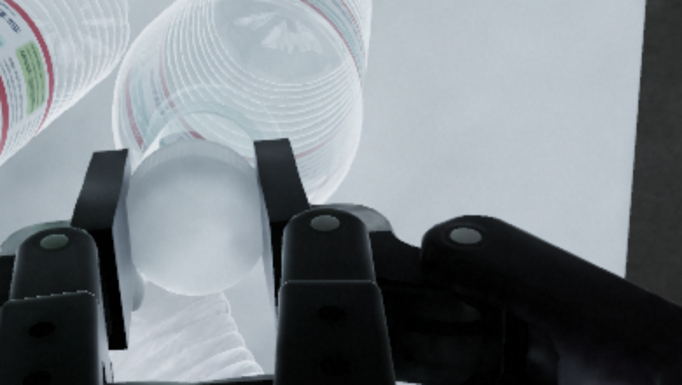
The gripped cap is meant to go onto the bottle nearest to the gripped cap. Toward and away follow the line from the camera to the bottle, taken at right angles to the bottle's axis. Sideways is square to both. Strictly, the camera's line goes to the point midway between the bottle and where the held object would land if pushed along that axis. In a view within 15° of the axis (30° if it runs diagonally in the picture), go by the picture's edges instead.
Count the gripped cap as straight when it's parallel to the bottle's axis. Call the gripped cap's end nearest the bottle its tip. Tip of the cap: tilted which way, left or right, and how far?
8° to the left
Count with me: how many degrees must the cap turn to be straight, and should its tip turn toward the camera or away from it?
10 degrees, toward the camera.
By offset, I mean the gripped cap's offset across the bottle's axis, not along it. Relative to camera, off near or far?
Far
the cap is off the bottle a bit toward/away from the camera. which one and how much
away, 1 mm
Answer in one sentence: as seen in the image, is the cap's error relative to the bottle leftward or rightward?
Its error is rightward.
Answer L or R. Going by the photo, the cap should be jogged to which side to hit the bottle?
L
